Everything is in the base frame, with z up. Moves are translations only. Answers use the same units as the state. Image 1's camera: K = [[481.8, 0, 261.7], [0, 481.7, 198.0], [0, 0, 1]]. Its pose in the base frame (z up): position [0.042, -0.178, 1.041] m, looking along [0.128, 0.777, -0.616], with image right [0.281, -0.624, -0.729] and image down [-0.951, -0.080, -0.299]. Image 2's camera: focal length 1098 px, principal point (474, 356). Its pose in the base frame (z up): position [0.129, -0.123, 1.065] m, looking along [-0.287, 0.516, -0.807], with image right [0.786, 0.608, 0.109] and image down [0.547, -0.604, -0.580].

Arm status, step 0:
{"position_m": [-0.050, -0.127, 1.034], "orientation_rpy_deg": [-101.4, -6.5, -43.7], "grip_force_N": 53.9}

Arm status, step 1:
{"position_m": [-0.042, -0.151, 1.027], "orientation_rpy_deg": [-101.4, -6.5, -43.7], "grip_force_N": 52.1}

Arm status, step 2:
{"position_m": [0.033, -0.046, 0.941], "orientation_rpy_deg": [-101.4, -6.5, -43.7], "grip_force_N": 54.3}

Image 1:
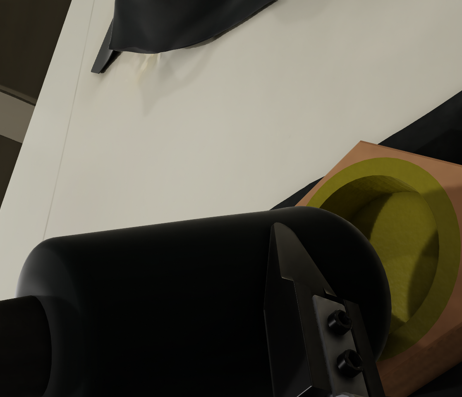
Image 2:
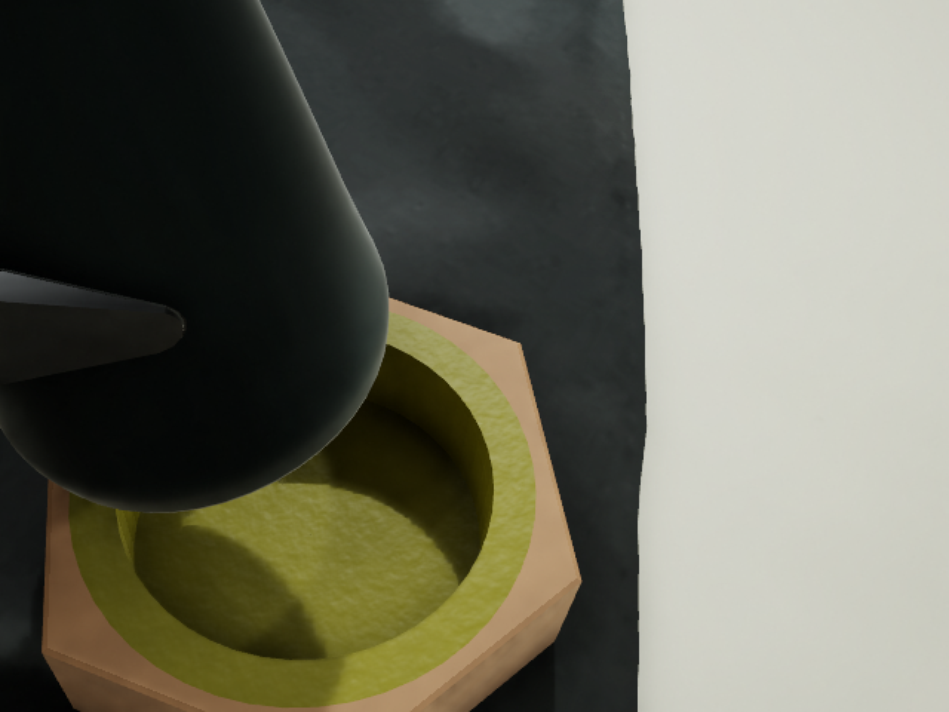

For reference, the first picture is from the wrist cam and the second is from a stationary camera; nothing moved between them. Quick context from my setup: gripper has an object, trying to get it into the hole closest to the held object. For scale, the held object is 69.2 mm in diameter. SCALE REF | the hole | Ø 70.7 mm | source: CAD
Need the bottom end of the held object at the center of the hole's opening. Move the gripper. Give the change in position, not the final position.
[0.021, 0.002, -0.021]
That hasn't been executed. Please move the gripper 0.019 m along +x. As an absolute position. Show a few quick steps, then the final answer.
Now at [0.033, -0.046, 0.941]
Move by [0.019, 0.000, 0.000]
x: 0.033 + 0.019 = 0.052
y: -0.046 + 0.000 = -0.046
z: 0.941 + 0.000 = 0.941
Answer: [0.052, -0.046, 0.941]
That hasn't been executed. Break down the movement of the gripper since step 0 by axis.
[0.083, 0.081, -0.093]
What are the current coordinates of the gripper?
[0.033, -0.046, 0.941]
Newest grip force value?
54.3 N
